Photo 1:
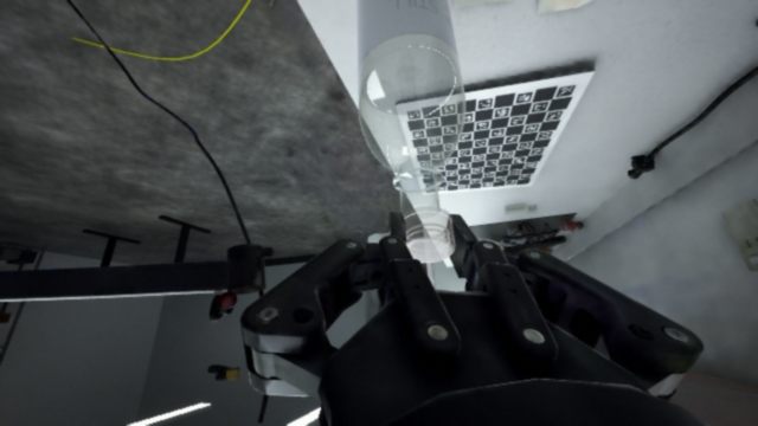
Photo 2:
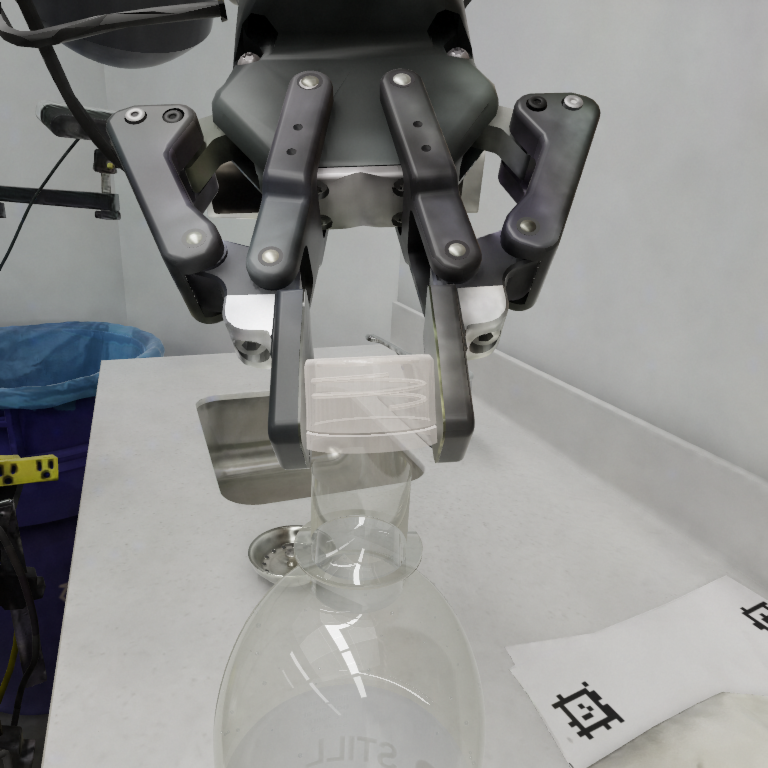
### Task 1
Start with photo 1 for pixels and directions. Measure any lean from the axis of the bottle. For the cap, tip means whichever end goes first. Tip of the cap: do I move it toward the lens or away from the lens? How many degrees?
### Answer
Toward the lens, 17°

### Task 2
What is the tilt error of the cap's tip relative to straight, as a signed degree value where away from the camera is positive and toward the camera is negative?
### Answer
+17°

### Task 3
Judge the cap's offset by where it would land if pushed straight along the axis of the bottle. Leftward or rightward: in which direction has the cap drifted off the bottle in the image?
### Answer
Rightward

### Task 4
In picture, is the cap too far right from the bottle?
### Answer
Yes
